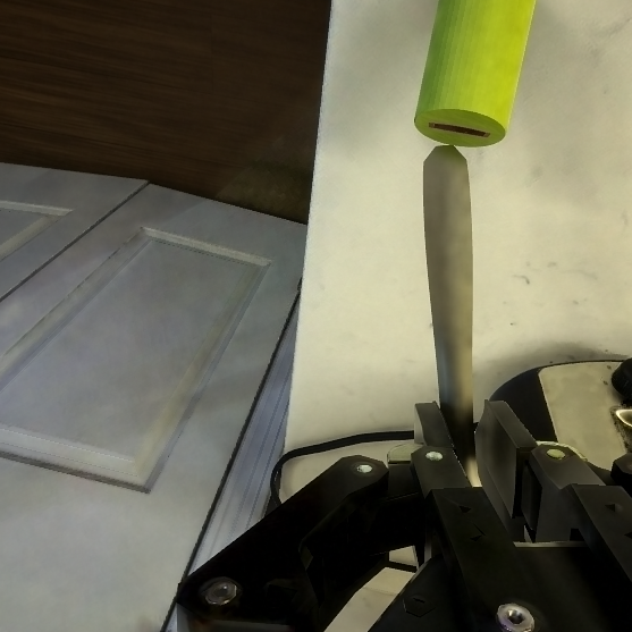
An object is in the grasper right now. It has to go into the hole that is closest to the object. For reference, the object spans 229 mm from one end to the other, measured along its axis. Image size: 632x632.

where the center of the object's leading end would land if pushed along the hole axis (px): (448, 128)
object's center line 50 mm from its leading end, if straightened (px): (416, 279)
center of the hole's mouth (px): (459, 129)
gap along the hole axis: 7 mm
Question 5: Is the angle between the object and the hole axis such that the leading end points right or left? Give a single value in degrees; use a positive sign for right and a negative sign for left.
-14
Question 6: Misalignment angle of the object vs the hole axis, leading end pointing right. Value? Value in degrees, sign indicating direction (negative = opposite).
-14
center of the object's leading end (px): (444, 146)
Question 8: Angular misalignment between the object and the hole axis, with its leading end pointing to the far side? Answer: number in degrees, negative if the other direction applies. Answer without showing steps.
8
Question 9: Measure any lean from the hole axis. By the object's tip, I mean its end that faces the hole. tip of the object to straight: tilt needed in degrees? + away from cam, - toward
-8°
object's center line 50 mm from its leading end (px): (450, 278)
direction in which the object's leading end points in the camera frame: [-0.03, -1.00, 0.10]
